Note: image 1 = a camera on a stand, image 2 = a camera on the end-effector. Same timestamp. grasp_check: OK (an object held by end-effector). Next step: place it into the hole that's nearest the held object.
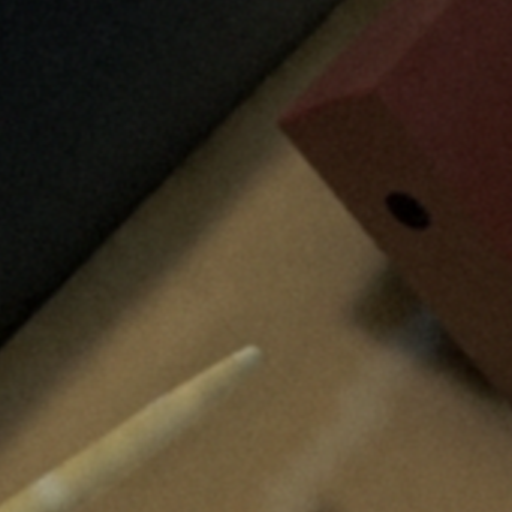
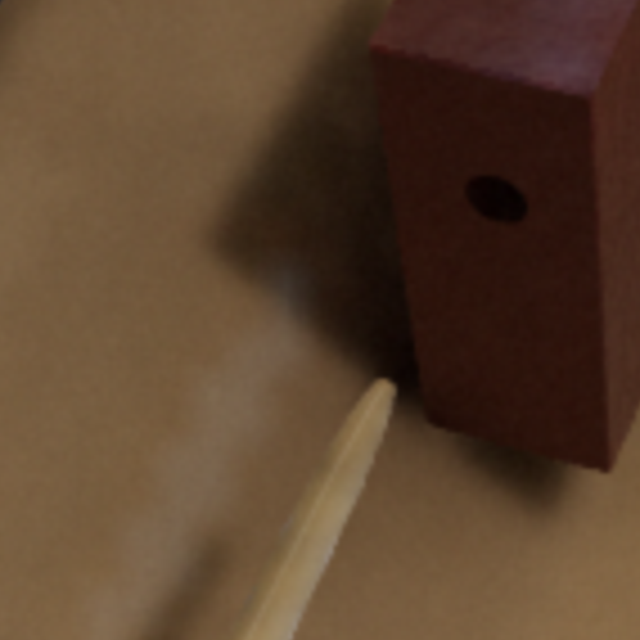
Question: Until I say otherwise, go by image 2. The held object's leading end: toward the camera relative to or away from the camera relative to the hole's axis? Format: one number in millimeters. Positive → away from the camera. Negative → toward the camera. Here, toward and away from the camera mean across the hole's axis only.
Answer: -3.8
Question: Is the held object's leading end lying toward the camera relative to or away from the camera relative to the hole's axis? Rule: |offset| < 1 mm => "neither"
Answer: Toward
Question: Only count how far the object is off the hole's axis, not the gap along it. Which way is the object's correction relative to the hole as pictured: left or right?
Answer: Right
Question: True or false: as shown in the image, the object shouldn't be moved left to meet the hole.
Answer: True
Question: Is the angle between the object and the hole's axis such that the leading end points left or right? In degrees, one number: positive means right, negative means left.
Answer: 0.0
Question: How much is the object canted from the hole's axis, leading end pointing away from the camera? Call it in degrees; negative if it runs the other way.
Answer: +16.1
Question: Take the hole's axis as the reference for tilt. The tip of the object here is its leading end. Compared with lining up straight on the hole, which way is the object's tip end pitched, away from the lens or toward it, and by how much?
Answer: Away from the lens, 16.1°
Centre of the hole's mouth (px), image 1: (407, 211)
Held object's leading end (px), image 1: (257, 351)
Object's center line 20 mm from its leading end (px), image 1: (144, 434)
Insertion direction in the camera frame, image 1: [0.59, -0.61, 0.53]
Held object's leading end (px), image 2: (386, 385)
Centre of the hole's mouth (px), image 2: (496, 199)
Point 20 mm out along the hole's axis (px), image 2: (433, 325)
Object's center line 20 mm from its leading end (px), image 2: (328, 498)
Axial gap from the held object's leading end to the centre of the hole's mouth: 32.4 mm
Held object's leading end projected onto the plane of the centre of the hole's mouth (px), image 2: (492, 175)
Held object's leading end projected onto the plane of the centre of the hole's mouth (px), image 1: (390, 191)
